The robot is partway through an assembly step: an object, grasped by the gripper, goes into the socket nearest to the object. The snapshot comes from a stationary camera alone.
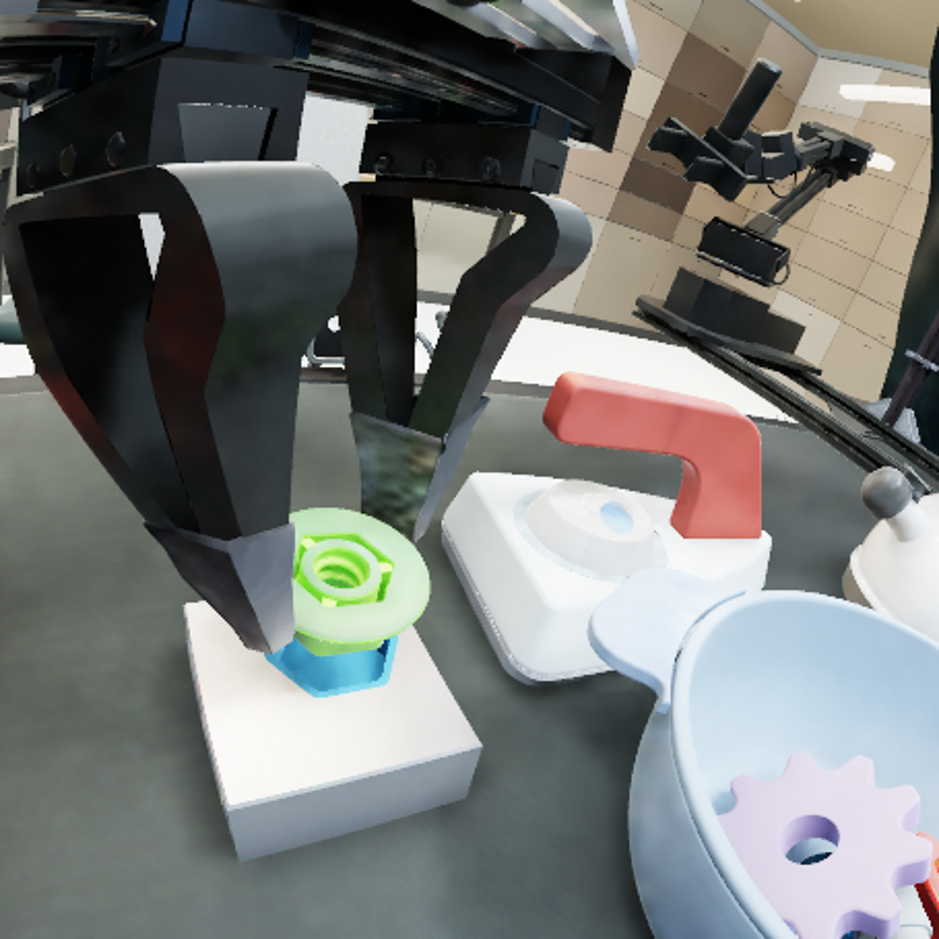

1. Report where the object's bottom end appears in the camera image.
(332, 608)
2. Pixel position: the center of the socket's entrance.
(332, 645)
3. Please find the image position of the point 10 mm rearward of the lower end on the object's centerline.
(340, 574)
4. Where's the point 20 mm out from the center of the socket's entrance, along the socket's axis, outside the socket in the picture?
(339, 574)
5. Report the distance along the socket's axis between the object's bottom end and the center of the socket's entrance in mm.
12.8 mm
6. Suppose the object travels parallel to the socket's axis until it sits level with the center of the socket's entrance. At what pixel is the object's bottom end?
(329, 653)
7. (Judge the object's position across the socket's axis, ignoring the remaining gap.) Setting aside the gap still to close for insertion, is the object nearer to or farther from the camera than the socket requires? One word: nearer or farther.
nearer
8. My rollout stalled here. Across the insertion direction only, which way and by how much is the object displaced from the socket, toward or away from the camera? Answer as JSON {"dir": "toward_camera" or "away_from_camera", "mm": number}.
{"dir": "toward_camera", "mm": 2.5}
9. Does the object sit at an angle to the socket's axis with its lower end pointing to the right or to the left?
left
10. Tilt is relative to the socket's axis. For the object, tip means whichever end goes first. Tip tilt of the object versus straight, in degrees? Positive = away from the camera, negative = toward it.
+5.8°
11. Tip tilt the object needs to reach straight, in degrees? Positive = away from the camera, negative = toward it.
-5.8°
